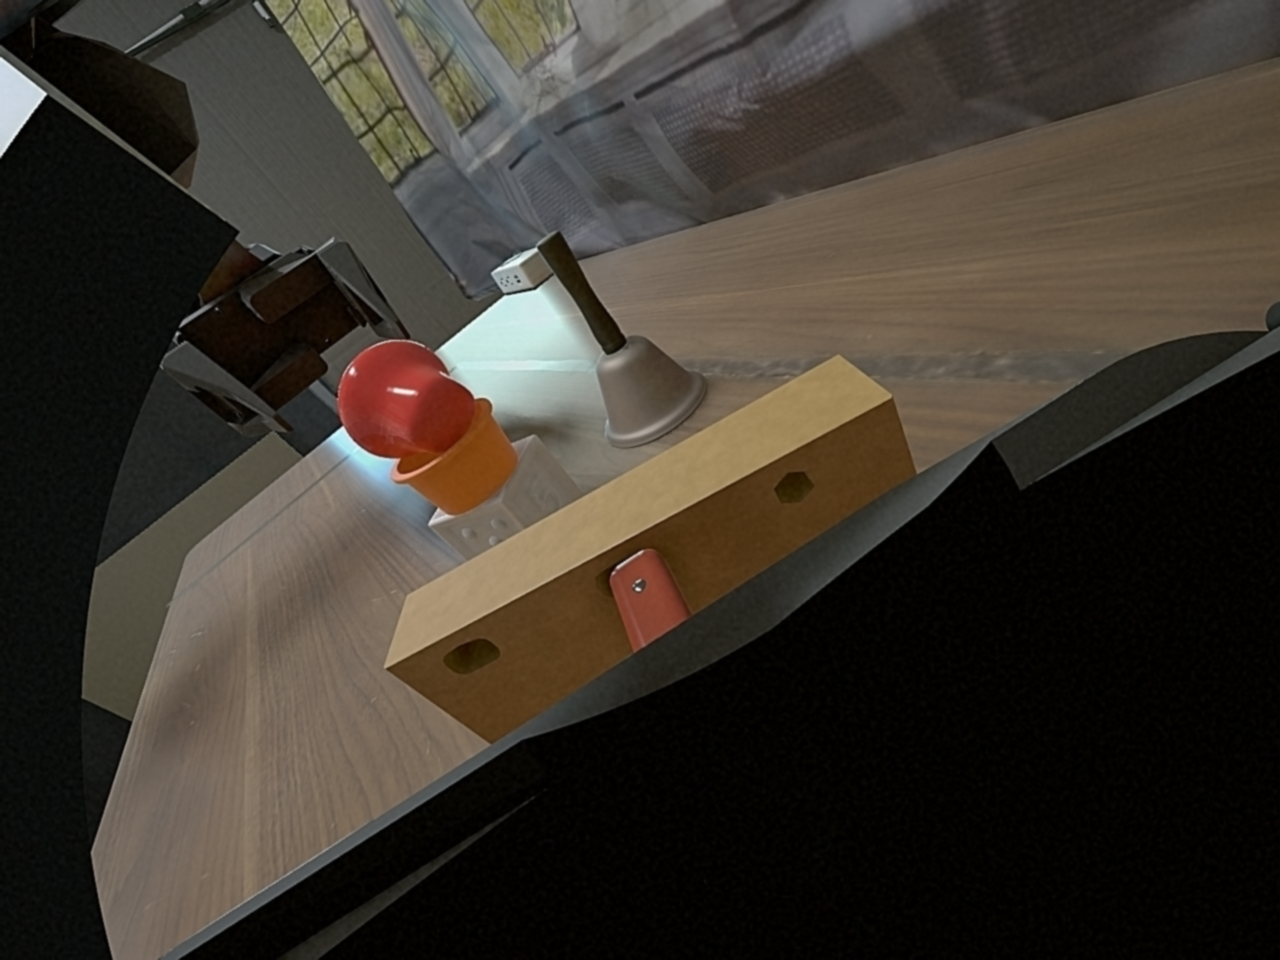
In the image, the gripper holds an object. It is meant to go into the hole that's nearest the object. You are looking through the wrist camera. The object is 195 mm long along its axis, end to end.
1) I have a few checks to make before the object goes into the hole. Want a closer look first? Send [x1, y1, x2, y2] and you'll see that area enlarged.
[540, 460, 750, 670]
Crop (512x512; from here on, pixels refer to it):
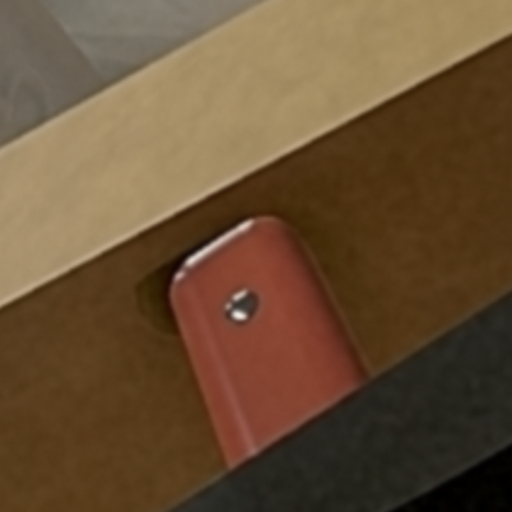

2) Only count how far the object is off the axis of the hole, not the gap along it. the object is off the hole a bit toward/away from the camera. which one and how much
toward, 7 mm

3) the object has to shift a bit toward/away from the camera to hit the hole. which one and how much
away, 7 mm

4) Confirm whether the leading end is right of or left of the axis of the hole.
Right

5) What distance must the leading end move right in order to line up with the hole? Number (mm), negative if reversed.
-4

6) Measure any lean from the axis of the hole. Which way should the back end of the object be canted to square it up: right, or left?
It should be canted left.

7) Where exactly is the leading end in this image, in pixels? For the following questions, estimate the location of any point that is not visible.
(232, 255)

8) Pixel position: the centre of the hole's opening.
(204, 284)

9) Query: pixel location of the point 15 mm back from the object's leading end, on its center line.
(269, 341)

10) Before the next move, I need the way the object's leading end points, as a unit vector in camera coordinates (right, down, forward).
[-0.28, -0.50, 0.82]

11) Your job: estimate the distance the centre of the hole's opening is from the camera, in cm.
16.7 cm

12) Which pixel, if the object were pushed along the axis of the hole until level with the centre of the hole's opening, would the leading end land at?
(228, 235)

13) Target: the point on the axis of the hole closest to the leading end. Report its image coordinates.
(207, 305)

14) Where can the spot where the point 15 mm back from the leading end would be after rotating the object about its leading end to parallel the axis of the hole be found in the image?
(249, 345)
